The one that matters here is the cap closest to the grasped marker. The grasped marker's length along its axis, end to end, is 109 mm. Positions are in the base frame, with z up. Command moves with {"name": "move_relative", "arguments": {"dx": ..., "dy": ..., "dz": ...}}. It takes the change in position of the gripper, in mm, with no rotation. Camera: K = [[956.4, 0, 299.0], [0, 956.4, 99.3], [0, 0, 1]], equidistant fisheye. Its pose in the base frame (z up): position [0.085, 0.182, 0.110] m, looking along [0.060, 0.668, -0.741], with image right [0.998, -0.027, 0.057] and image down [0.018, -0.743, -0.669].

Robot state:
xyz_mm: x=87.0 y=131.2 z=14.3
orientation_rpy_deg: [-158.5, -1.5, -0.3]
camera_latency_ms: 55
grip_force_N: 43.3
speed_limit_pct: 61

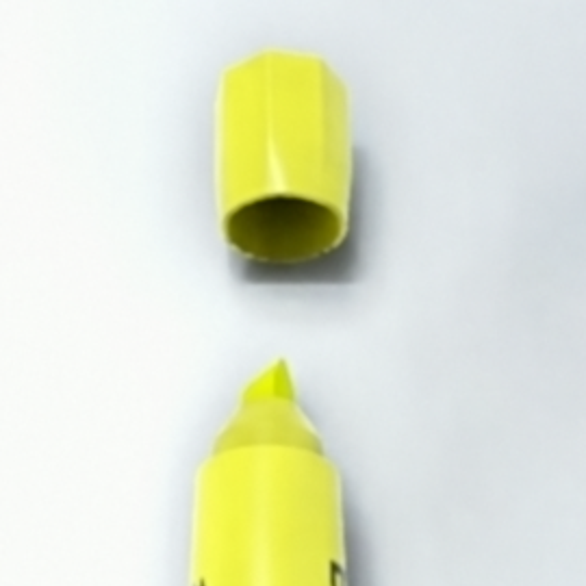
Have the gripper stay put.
{"name": "move_relative", "arguments": {"dx": 0.0, "dy": 0.0, "dz": 0.0}}
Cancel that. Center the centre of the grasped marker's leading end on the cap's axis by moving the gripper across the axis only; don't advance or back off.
{"name": "move_relative", "arguments": {"dx": 1.6, "dy": 0.0, "dz": 4.5}}
